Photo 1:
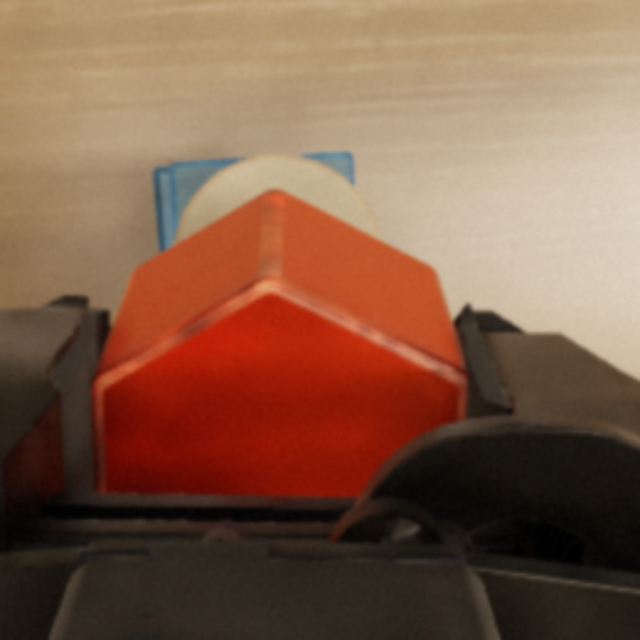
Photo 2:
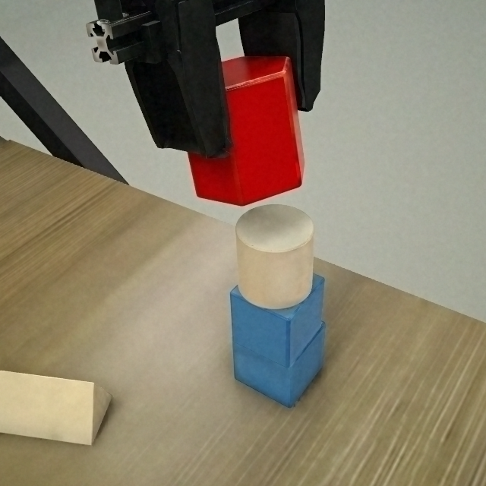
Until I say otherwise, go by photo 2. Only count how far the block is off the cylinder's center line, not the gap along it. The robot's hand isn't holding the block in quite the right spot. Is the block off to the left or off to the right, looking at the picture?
It's off to the left.
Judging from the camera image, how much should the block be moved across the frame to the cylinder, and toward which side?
8 mm toward the right
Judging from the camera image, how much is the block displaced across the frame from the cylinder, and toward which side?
8 mm toward the left
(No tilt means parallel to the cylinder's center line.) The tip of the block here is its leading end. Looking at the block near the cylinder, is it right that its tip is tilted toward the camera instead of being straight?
Yes
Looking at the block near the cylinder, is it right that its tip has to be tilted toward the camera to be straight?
No
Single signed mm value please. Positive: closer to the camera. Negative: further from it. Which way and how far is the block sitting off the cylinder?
-6
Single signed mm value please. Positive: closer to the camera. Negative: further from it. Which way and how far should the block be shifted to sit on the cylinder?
6
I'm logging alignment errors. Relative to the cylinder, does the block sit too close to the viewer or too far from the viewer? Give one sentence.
It sits too far from the viewer.
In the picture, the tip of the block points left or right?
right
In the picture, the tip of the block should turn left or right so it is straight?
left
